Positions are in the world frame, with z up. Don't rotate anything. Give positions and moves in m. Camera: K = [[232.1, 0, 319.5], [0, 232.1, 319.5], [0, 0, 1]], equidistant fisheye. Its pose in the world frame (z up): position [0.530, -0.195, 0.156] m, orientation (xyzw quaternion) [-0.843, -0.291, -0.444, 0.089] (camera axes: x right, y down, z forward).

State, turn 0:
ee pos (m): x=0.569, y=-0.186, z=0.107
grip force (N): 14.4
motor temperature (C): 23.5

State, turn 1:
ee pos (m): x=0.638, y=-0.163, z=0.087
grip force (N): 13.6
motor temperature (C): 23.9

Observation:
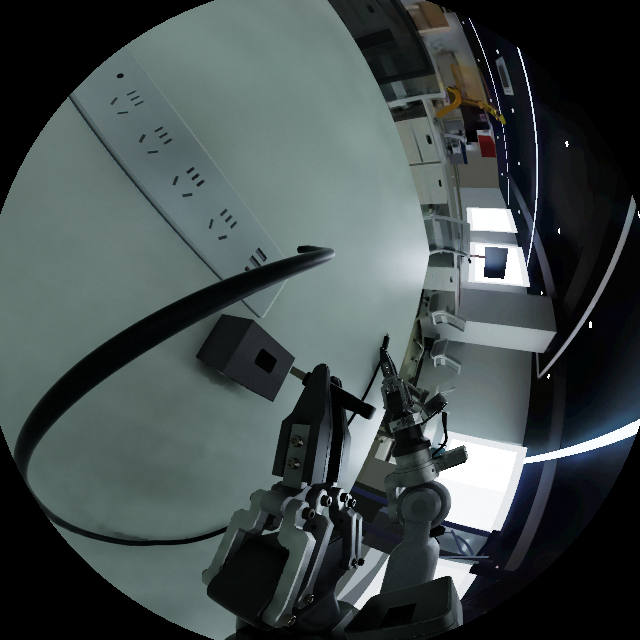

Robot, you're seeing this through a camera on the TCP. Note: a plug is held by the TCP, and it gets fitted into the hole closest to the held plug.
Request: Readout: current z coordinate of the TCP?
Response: 0.087
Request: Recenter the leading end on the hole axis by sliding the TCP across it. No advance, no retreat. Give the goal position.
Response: x=0.636, y=-0.163, z=0.087
